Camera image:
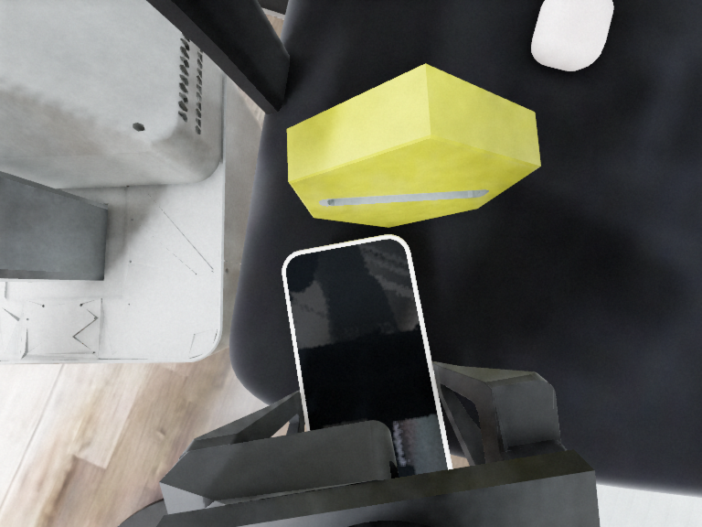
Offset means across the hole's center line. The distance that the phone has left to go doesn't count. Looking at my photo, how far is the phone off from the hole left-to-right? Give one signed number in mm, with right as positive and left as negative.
-35.5 mm
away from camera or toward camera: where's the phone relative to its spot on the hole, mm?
away from camera, 23.0 mm
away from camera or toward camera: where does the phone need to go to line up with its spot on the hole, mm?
toward camera, 23.0 mm
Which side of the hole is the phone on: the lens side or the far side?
the far side
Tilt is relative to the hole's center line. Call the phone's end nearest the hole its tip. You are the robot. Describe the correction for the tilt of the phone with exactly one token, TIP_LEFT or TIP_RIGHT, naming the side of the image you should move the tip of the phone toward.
TIP_RIGHT
